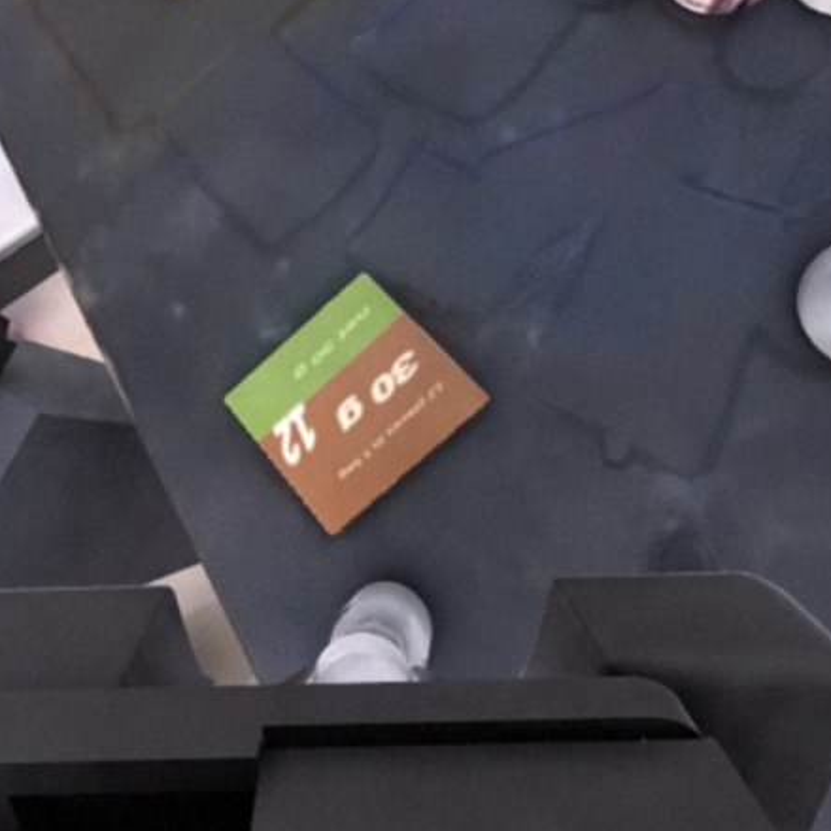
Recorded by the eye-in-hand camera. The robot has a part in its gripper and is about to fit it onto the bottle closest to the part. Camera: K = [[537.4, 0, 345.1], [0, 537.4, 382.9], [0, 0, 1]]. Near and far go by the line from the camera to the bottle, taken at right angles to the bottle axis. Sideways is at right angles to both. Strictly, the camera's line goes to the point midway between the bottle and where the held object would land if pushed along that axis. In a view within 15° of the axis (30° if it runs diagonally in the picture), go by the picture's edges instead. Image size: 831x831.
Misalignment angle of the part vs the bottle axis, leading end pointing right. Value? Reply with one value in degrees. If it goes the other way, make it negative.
-14

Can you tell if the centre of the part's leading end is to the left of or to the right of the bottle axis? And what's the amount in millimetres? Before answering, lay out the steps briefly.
Leading end at (362, 678), bottle at (370, 665)
Gap along the axis ≈ 11.6 mm
Pushed straight on, it lands at (368, 663)
Its miss has a component of 1.8 px left
Scale that way ≈ 3.5 px/mm
Offset = 1.8 / 3.5 = 0.5 mm
So: left, 0.5 mm

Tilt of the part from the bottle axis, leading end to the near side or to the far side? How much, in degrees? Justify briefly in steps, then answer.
Leading end at (362, 678)
10 mm back along its center line: (363, 701)
If it were straight, that would be at (356, 693)
The difference has a component of 4.2 px to the far side
At about 4.01 px/mm, that's 4.2 / 4.01 = 1.0 mm
Its back end leans asin(1.0 / 10) = 6° that way, so its leading end points to the near side
So: near side, 6°
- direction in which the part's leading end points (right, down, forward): [0.02, -0.04, 1.00]
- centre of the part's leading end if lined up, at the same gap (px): (363, 680)
